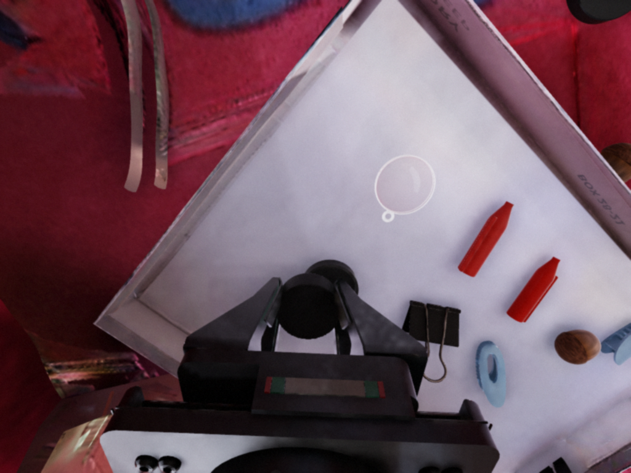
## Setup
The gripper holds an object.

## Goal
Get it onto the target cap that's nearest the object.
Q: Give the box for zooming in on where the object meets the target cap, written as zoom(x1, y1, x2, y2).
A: zoom(210, 210, 400, 400)
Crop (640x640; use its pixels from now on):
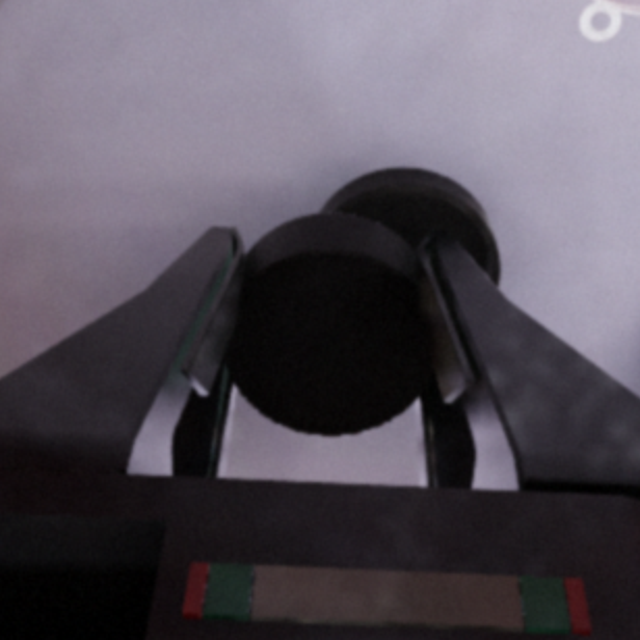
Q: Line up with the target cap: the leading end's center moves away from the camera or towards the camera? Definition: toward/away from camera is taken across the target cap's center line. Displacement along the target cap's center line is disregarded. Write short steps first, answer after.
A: Leading end at [332, 302], target cap at [403, 274]
Gap along the axis ≈ 6.5 mm
Pushed straight on, it lands at [332, 282]
Its miss has a component of 5.6 px away from the camera
Scale that way ≈ 5.52 px/mm
Offset = 5.6 / 5.52 = 1.0 mm
Answer: Towards
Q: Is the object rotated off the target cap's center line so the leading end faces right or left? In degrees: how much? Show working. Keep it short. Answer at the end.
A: Leading end at [332, 302]
10 mm back along its center line: [330, 336]
If it were straight, that would be at [331, 336]
The difference has a component of 0.7 px left
At about 6.76 px/mm, that's 0.7 / 6.76 = 0.1 mm
Its back end leans asin(0.1 / 10) = 1° that way, so its leading end points right
Answer: Right, 1 degree
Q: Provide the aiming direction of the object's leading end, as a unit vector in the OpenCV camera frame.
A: [0.00, -0.33, 0.94]
